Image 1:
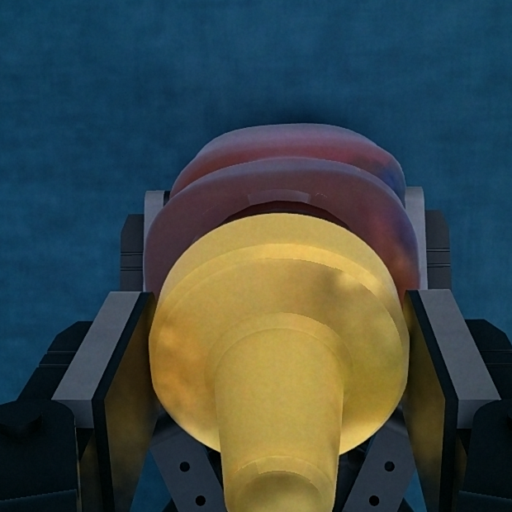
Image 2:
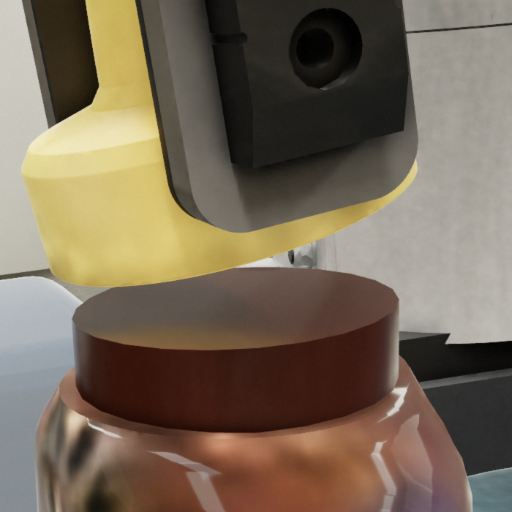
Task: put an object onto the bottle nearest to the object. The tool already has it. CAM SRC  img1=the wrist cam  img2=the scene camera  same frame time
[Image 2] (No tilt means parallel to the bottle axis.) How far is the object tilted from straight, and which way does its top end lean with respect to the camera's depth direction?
5.2 degrees, top end toward the camera
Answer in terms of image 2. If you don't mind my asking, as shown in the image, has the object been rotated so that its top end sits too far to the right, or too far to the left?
Its top end sits 13.0° too far to the left.
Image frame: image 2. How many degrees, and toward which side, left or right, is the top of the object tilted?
13.0 degrees, left
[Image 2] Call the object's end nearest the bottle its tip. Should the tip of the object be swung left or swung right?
It should be swung left.
